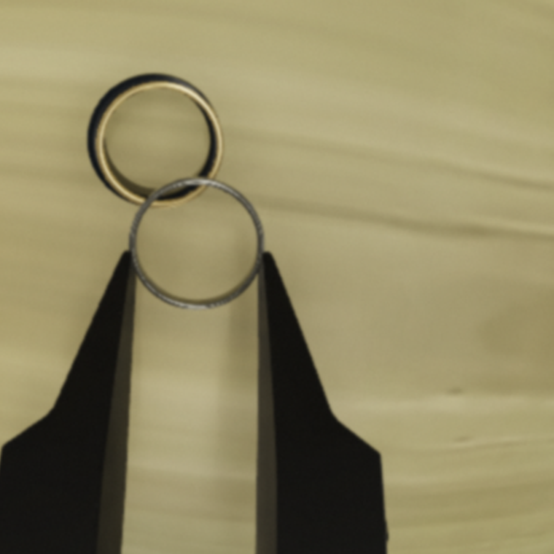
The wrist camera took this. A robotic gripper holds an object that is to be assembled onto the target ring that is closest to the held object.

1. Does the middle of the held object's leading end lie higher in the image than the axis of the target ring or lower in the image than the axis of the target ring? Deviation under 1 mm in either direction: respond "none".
Lower

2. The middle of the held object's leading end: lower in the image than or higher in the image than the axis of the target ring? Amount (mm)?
14.2 mm lower

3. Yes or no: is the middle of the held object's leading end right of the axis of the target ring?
Yes

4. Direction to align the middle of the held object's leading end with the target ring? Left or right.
Left

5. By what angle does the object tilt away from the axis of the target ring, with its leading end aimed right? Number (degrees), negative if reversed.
-0.6

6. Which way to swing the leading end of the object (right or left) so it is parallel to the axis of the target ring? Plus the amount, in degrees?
0.6° right
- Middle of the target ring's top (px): (159, 146)
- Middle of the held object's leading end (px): (196, 242)
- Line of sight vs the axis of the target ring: 8.9°
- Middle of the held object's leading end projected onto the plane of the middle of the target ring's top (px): (197, 229)
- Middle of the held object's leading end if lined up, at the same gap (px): (154, 151)
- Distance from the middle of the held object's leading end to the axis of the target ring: 15.7 mm
